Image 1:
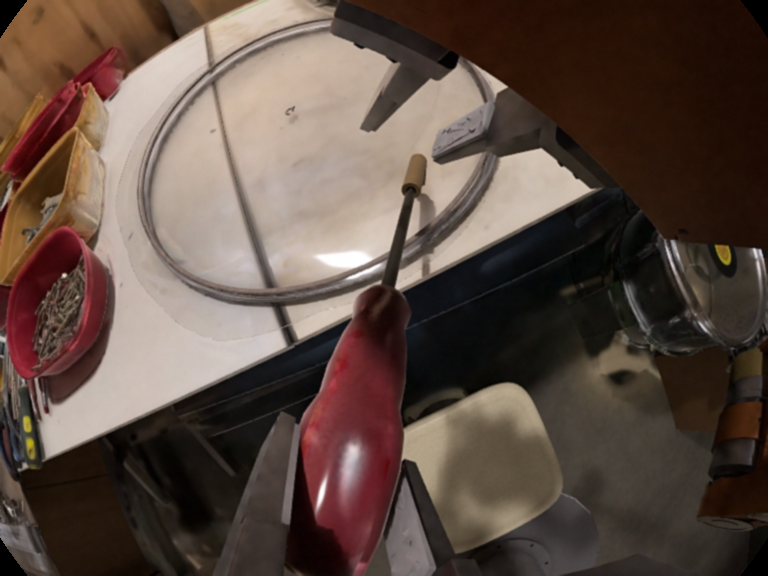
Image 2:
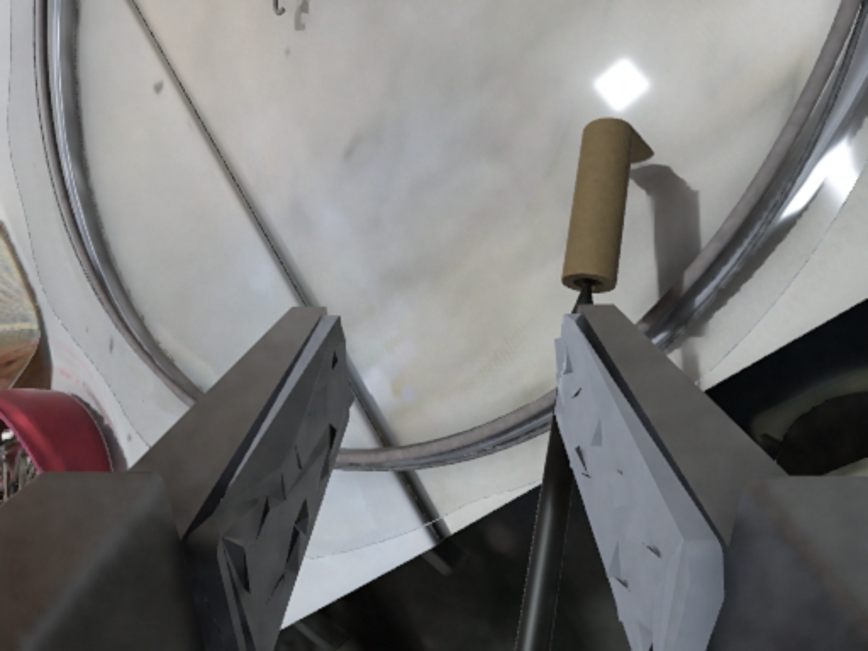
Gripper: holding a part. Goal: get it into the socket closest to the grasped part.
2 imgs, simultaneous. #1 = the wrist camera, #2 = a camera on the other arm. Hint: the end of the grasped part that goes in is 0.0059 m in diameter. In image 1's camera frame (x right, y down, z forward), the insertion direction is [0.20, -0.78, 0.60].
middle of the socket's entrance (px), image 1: x=410, y=191
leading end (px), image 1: x=411, y=189
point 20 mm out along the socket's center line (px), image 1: x=406, y=210
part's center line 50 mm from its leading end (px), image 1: x=400, y=235
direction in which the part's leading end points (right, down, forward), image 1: [0.18, -0.70, 0.69]
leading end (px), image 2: x=587, y=284
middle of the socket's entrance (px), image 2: x=588, y=283
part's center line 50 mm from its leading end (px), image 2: x=553, y=513
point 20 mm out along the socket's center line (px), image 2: x=577, y=368
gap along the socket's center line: 1.0 mm
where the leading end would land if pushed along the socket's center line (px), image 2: x=587, y=280
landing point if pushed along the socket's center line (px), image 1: x=411, y=188

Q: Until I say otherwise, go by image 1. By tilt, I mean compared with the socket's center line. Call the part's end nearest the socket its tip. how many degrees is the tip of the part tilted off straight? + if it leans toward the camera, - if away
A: -7°

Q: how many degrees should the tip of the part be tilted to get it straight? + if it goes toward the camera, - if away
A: +7°

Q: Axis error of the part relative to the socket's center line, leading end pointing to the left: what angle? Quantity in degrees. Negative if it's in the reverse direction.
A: 0
